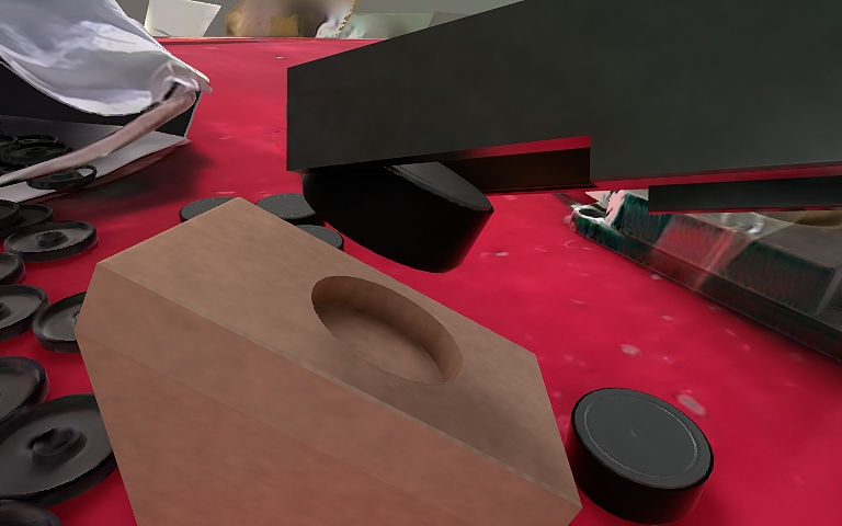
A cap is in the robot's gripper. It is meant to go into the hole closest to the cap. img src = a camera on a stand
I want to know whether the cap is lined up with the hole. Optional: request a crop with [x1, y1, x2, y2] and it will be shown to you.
[110, 86, 550, 526]
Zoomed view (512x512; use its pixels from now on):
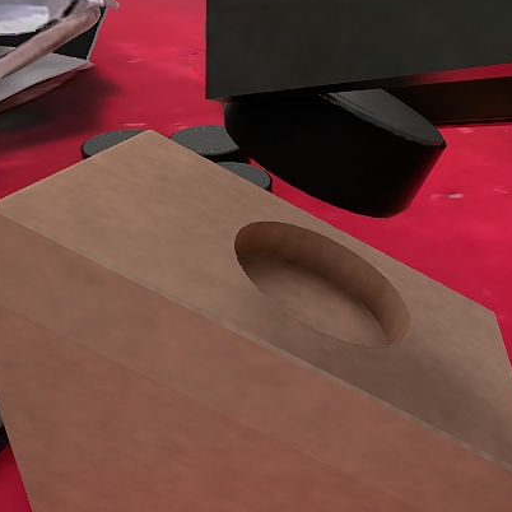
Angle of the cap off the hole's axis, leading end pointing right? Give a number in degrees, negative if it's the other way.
0.2
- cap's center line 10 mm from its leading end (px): (343, 110)
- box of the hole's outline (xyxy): [234, 221, 410, 346]
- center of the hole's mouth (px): (325, 277)
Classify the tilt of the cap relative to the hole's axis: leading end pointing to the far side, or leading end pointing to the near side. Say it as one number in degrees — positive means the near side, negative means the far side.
-0.2
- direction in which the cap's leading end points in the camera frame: [-0.47, 0.82, 0.31]
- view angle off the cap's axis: 73.7°
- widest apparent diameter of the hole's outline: 198 px
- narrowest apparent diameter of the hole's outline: 87 px
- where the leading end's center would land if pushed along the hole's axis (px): (263, 259)
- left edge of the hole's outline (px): (239, 229)
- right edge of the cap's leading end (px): (404, 211)
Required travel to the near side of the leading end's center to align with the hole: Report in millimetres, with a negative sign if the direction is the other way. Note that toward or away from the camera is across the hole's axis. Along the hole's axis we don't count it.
-5.9
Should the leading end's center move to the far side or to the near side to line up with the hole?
far side
